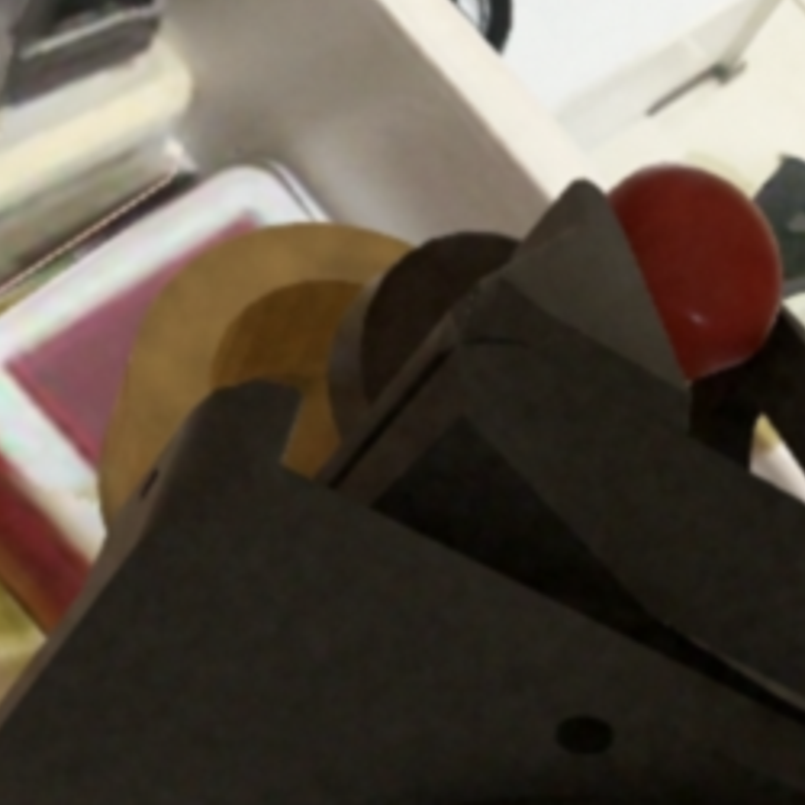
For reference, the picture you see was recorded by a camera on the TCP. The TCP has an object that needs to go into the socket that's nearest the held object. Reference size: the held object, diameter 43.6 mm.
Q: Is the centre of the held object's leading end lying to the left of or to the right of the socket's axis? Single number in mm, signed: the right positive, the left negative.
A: +10.1
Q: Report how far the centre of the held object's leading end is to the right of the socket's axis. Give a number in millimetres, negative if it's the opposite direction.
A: +10.1
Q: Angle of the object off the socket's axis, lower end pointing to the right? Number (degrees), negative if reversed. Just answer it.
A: -10
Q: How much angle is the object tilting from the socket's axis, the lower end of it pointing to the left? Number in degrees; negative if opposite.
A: +10
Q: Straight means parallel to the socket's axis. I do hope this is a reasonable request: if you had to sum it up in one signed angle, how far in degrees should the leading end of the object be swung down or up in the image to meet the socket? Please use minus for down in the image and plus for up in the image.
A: -10°
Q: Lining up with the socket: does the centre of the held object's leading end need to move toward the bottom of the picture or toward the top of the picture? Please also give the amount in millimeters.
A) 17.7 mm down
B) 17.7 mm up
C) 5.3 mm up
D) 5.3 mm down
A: B
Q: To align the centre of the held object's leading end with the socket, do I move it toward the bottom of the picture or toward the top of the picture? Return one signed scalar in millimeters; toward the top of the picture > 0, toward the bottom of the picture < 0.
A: +17.7
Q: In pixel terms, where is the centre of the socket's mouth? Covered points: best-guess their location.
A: [346, 394]
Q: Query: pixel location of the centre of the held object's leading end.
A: [460, 393]
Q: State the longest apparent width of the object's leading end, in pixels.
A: 285 px
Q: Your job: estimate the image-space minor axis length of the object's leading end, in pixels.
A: 249 px
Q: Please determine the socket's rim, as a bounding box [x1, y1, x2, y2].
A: [208, 279, 473, 517]
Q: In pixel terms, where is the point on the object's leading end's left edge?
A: [326, 353]
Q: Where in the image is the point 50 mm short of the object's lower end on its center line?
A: [633, 297]
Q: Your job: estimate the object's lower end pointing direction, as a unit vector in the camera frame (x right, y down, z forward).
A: [-0.58, 0.28, 0.77]
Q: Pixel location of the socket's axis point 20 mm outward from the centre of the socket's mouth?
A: [376, 340]
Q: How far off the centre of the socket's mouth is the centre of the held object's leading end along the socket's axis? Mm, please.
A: 39.5 mm
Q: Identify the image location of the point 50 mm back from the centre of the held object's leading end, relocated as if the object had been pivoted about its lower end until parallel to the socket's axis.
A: [579, 220]
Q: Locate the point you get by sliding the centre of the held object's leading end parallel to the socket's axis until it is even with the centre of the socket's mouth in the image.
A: [390, 495]
